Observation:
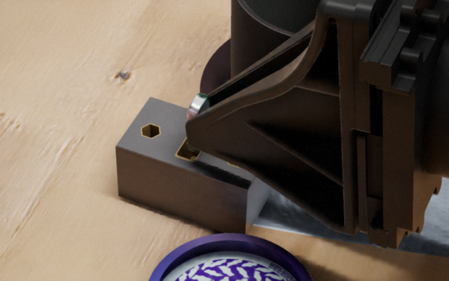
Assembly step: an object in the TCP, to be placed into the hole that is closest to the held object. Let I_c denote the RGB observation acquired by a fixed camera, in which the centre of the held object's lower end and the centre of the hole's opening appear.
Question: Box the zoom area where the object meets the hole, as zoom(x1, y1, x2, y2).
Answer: zoom(140, 70, 260, 190)
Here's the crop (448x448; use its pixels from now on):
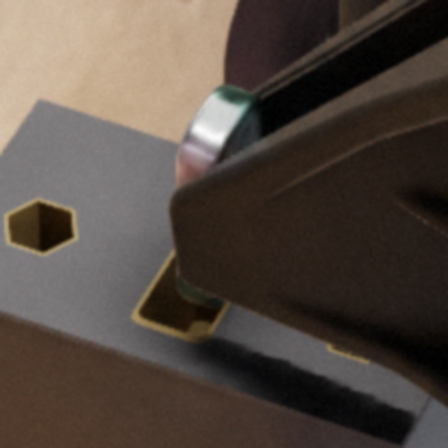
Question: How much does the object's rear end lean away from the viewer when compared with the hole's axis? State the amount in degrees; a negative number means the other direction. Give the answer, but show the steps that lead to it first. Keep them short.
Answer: If it were straight, the object would be seen about 44° from end-on
It's seen about 44° from end-on
Its rear end leans 44 - 44 = 0°
Final answer: 0
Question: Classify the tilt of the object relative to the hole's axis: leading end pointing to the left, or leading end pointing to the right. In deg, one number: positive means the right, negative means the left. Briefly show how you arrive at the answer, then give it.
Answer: Leading end at [220, 281]
20 mm back along its center line: [219, 149]
If it were straight, that would be at [221, 148]
The difference has a component of 1.5 px to the left
At about 9.55 px/mm, that's 1.5 / 9.55 = 0.2 mm
Its rear end leans asin(0.2 / 20) = 1° that way, so its leading end points to the right
Final answer: 1
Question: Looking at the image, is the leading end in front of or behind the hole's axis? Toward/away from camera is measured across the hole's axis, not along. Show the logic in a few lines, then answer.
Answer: Leading end at [220, 281], hole at [199, 279]
Gap along the axis ≈ 1.5 mm
Pushed straight in, it lands at [220, 291]
Its miss has a component of 11.6 px toward the viewer
Scale that way ≈ 6.66 px/mm
Offset = 11.6 / 6.66 = 1.7 mm
Final answer: in front
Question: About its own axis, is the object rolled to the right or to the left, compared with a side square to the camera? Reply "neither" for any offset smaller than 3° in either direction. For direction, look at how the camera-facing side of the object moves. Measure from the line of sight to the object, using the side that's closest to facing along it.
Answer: left
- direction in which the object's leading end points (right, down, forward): [-0.01, 0.69, 0.72]
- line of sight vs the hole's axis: 44°
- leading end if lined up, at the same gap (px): [199, 269]
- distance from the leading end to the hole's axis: 2.8 mm
